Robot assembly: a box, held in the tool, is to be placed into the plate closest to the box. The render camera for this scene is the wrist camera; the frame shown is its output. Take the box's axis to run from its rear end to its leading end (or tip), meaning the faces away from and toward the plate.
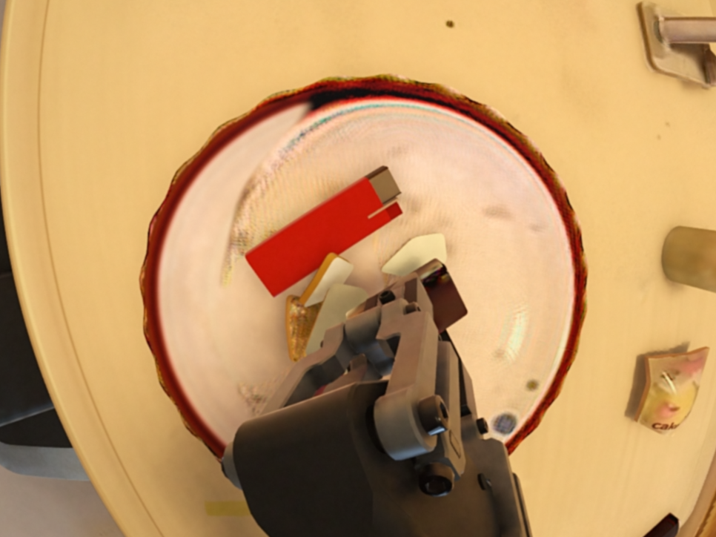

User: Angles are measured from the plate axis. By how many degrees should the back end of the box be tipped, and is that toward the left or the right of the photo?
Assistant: 6°, toward the right.
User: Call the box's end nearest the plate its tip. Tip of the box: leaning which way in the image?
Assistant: Right
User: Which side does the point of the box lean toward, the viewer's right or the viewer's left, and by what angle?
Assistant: The viewer's right, 6°
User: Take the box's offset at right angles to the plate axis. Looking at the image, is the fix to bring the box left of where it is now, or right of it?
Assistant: The fix is to bring it left.
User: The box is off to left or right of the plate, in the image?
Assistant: Right
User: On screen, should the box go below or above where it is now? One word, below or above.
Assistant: below
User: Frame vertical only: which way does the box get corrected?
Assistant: Toward the bottom
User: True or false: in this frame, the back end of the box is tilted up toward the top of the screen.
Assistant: False
